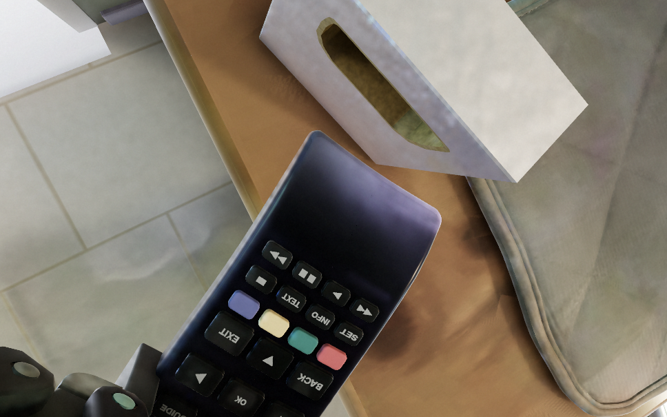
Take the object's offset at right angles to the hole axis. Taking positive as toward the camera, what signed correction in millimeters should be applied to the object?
-2 mm
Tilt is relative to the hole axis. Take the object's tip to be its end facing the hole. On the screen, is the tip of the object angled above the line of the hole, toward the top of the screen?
Yes
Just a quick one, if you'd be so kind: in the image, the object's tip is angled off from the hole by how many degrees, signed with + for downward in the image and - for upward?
-10°
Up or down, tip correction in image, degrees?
Down 10°
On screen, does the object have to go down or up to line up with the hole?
Up
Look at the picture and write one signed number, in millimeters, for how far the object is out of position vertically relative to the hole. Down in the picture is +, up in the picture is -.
+16 mm
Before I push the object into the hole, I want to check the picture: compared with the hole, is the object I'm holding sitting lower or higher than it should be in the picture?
lower
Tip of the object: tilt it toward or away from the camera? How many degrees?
Away, 10°
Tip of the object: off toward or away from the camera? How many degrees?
Toward, 10°
